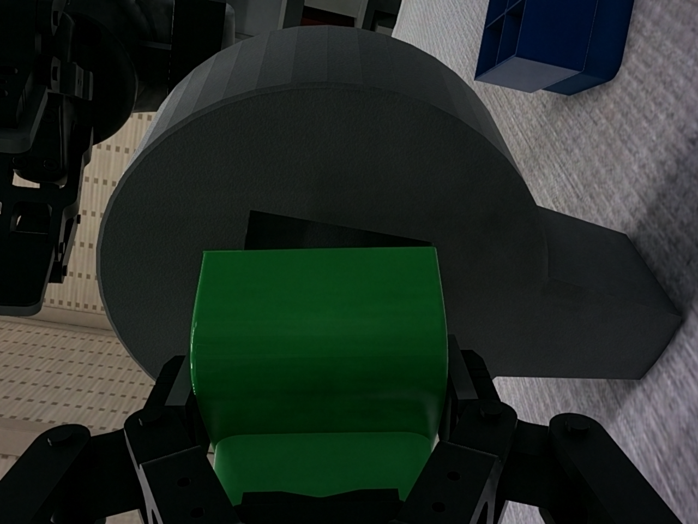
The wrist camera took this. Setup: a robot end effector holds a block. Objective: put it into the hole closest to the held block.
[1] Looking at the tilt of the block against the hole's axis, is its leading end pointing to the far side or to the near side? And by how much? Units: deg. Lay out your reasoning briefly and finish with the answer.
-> Leading end at (322,318)
50 mm back along its center line: (321,477)
If it were straight, that would be at (321,453)
The difference has a component of 27.8 px to the far side
At about 2.51 px/mm, that's 27.8 / 2.51 = 11.1 mm
Its back end leans asin(11.1 / 50) = 13° that way, so its leading end points to the near side
Answer: near side, 13°

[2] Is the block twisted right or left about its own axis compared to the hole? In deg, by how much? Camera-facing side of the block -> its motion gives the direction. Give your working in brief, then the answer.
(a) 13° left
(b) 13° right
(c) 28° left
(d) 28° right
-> Across its leading end, its midline runs from (219,320) to (426,316)
Matched to the hole, that would run from (218,305) to (421,330)
So it's rolled about 13° left
Answer: a

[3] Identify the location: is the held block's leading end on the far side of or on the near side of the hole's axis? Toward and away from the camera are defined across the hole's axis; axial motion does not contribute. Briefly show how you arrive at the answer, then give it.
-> Leading end at (322,318), hole at (324,298)
Gap along the axis ≈ 34.7 mm
Pushed straight in, it lands at (323,253)
Its miss has a component of 45.5 px to the near side
Scale that way ≈ 2.22 px/mm
Offset = 45.5 / 2.22 = 20.5 mm
Answer: near side

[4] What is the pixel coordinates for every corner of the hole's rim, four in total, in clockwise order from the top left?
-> (249,209), (434,242), (386,372), (226,348)

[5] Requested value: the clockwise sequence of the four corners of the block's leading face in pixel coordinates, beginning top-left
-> (201,250), (436,246), (418,371), (233,374)

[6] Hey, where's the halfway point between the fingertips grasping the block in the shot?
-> (325,365)

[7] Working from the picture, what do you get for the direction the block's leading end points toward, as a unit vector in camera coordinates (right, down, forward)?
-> [-0.02, -0.75, 0.66]
